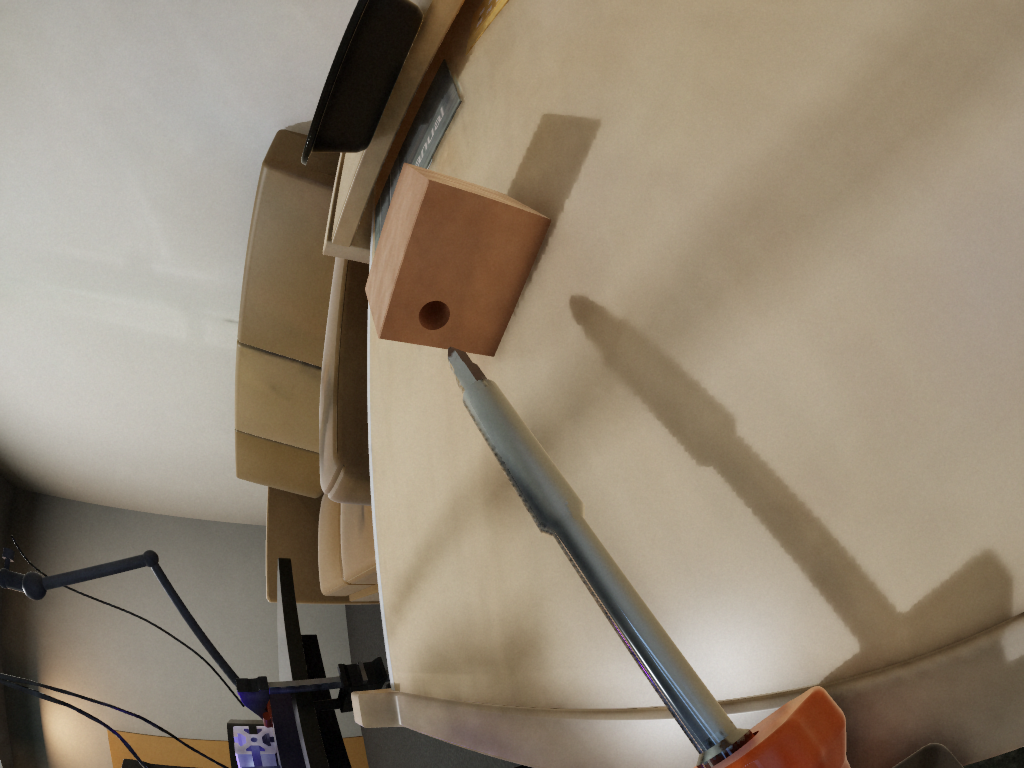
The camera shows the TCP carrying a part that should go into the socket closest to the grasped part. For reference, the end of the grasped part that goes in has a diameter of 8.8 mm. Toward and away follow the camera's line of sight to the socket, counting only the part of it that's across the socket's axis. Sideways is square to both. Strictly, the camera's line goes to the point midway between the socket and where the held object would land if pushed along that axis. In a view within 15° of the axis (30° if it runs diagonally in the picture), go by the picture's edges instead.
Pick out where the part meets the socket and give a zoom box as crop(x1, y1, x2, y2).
crop(370, 270, 560, 460)
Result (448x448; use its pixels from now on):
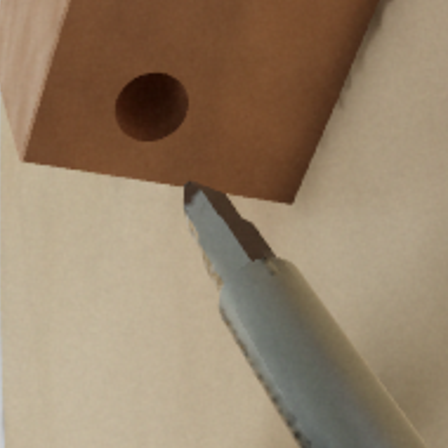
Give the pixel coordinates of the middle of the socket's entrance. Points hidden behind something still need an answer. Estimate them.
(151, 107)
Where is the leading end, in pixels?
(189, 185)
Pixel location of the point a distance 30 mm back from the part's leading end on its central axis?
(293, 344)
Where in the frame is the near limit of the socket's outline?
(135, 77)
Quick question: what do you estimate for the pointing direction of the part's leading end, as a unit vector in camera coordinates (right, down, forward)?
[-0.41, -0.53, 0.74]
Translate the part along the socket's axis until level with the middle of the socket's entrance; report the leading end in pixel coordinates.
(143, 100)
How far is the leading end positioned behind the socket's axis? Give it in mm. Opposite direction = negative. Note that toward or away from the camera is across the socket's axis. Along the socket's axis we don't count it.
-2
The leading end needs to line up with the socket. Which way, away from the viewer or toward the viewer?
away
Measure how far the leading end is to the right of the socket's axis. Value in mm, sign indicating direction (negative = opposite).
-1
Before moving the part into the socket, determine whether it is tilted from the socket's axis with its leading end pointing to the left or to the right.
left
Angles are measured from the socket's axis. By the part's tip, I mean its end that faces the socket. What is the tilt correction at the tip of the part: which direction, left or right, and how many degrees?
Right, 2.3°
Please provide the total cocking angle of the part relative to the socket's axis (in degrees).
2.4°
